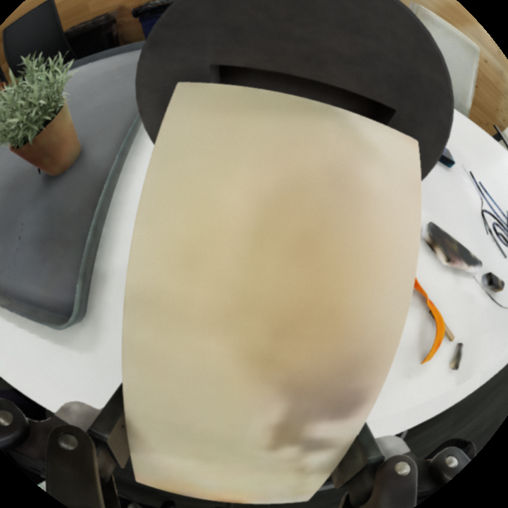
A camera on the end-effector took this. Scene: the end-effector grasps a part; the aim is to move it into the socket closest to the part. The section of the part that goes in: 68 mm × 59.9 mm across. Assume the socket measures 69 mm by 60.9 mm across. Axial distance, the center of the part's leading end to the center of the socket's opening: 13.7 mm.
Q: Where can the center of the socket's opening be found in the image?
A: (291, 139)

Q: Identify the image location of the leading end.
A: (288, 147)

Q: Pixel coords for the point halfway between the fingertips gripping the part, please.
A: (242, 387)

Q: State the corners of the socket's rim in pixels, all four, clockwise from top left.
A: (209, 64), (396, 110), (338, 194), (216, 168)

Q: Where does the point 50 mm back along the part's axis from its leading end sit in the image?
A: (265, 287)

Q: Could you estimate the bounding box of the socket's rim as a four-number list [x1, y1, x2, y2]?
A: [209, 64, 396, 194]

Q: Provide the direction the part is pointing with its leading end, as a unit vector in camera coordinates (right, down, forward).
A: [0.18, -0.98, 0.04]

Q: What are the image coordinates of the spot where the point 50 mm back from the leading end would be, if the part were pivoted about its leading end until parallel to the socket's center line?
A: (269, 287)

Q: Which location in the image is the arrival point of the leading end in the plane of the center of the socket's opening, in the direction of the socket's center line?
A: (290, 125)

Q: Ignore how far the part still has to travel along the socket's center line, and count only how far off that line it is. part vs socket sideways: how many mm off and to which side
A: 0.9 mm, left

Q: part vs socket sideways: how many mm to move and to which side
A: 0.9 mm, right

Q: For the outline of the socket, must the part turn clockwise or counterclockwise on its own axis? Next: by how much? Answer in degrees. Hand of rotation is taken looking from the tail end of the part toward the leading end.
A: counterclockwise, 1°

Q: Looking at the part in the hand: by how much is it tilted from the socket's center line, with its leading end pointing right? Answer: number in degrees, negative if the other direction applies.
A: 1

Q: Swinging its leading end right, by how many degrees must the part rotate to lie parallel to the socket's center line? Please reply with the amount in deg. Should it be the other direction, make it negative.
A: -1

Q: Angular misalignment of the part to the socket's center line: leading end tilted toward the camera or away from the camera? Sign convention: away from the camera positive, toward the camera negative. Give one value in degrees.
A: -19

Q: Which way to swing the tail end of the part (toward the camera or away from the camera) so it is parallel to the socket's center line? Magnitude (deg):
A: toward, 19°

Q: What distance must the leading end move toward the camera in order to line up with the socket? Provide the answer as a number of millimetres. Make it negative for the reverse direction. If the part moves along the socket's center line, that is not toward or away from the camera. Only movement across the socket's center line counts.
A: -7.9

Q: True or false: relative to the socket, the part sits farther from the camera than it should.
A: False

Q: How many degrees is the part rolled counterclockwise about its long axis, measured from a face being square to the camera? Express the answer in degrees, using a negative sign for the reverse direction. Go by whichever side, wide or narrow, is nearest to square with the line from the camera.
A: -8
